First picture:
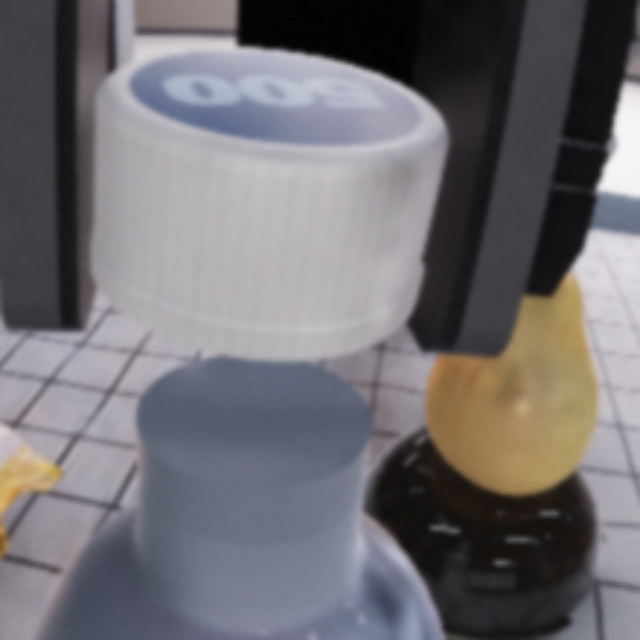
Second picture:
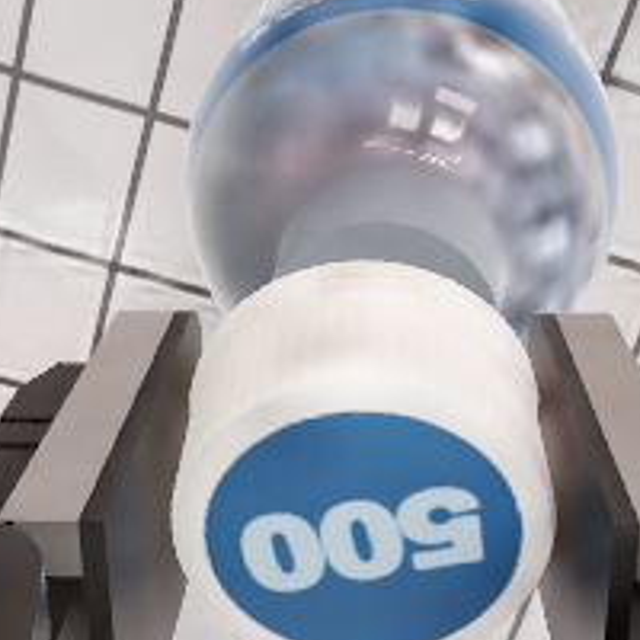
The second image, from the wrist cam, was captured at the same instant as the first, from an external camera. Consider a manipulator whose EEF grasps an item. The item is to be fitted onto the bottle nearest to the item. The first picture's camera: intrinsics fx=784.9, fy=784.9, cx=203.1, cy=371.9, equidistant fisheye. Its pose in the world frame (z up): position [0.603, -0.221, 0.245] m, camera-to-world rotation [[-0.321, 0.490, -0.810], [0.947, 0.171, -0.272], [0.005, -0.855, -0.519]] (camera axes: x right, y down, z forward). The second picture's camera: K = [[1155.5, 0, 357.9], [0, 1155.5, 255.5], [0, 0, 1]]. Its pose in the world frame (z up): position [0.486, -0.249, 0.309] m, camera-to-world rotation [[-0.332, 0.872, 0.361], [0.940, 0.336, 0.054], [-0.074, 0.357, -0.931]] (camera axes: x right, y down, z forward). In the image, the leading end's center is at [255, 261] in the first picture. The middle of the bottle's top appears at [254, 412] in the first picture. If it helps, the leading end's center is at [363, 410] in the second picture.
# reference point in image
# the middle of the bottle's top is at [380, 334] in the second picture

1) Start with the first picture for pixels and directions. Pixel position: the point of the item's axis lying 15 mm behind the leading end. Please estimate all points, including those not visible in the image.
[273, 113]
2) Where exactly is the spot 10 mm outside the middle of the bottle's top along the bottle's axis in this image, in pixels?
[258, 329]
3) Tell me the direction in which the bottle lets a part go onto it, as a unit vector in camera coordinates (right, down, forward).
[-0.01, 0.85, 0.52]
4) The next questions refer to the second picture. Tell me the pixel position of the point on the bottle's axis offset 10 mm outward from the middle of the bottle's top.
[374, 378]
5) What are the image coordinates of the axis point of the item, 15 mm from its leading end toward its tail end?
[363, 522]
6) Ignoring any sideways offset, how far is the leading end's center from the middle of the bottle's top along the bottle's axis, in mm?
17.1 mm
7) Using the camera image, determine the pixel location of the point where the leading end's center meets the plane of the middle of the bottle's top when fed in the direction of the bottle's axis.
[375, 331]
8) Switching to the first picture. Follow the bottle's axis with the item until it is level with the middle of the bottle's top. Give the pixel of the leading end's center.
[248, 411]
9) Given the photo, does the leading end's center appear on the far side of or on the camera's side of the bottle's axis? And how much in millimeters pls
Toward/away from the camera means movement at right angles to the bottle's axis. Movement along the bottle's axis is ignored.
far side, 0.3 mm
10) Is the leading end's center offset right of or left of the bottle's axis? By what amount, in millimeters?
left, 0.6 mm
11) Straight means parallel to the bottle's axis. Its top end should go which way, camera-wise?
Away from the camera.
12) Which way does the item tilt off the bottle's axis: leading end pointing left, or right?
left
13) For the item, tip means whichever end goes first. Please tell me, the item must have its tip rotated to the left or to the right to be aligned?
To the right.
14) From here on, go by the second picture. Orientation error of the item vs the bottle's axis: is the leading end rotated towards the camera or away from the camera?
towards
